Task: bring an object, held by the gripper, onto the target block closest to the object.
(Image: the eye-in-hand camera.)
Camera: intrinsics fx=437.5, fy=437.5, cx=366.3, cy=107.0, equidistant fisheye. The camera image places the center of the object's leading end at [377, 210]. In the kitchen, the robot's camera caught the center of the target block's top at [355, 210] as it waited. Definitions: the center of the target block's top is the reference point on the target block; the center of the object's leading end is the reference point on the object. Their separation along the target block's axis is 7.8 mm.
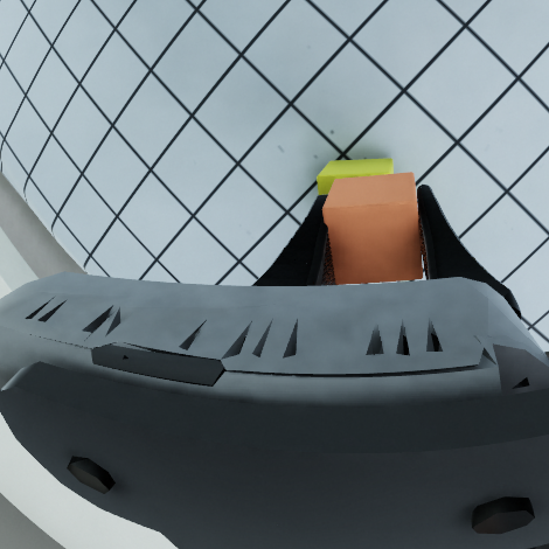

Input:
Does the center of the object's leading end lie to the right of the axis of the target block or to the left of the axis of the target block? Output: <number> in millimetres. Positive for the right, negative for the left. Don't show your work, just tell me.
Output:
10
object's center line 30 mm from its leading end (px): [374, 242]

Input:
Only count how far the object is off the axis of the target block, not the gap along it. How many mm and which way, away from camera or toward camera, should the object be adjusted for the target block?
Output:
6 mm away from the camera.

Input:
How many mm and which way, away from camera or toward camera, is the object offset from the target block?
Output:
6 mm toward the camera.

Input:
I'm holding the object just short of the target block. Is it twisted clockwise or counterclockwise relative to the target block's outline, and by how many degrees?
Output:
Counterclockwise, 2.6 degrees.

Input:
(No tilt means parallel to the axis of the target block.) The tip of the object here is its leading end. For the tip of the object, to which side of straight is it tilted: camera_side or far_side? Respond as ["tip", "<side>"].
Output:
["tip", "camera_side"]

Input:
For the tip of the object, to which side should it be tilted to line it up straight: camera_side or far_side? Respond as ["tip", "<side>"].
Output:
["tip", "far_side"]
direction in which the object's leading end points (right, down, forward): [0.07, -0.17, 0.98]
